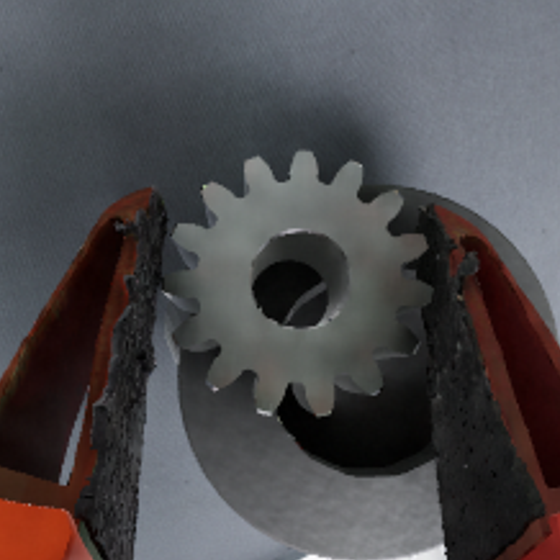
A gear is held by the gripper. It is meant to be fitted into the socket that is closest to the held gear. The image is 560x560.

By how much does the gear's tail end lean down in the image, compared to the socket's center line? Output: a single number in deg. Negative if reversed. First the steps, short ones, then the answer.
Leading end at [289, 298]
20 mm back along its center line: [297, 283]
If it were straight, that would be at [291, 277]
The difference has a component of 6.0 px down in the image
At about 6.08 px/mm, that's 6.0 / 6.08 = 1.0 mm
Its tail end leans asin(1.0 / 20) = 3° that way, so its leading end points up in the image
Answer: 3
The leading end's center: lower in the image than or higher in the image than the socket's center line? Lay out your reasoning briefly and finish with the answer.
Leading end at [289, 298], socket at [379, 370]
Gap along the axis ≈ 4.2 mm
Pushed straight in, it lands at [288, 301]
Its miss has a component of 73.1 px up in the image
Scale that way ≈ 4.98 px/mm
Offset = 73.1 / 4.98 = 14.7 mm
Answer: Higher
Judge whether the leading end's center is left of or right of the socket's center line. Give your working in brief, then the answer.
Leading end at [289, 298], socket at [379, 370]
Gap along the axis ≈ 4.2 mm
Pushed straight in, it lands at [288, 301]
Its miss has a component of 88.1 px left
Scale that way ≈ 5.08 px/mm
Offset = 88.1 / 5.08 = 17.3 mm
Answer: Left
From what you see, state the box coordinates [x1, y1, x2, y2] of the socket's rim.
[268, 264, 482, 476]
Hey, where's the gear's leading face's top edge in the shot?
[286, 193]
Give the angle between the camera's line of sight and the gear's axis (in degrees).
8
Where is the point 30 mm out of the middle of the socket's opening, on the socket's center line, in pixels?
[412, 360]
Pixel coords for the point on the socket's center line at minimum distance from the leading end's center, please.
[383, 369]
